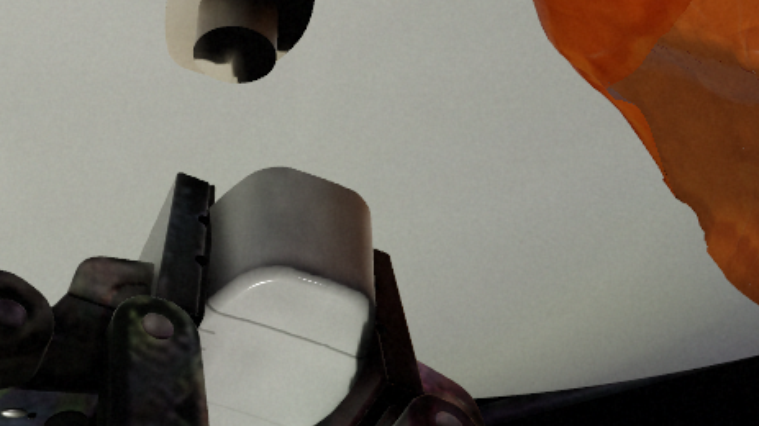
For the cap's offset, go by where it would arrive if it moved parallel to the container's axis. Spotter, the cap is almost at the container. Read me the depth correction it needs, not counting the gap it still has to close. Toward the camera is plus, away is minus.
+1 mm

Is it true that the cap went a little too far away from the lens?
Yes

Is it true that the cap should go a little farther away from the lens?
No

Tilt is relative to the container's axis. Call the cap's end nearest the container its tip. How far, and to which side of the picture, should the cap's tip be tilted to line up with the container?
1.6° to the left

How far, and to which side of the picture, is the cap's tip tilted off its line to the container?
1.6° to the right

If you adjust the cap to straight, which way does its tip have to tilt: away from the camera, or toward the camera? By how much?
Toward the camera, 18.5 degrees

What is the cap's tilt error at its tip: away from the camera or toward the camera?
The tip is off by 18.5° away from the camera.

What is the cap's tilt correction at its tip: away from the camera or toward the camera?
The tip needs 18.5° toward the camera.

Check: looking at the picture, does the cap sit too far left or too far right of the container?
Too far right
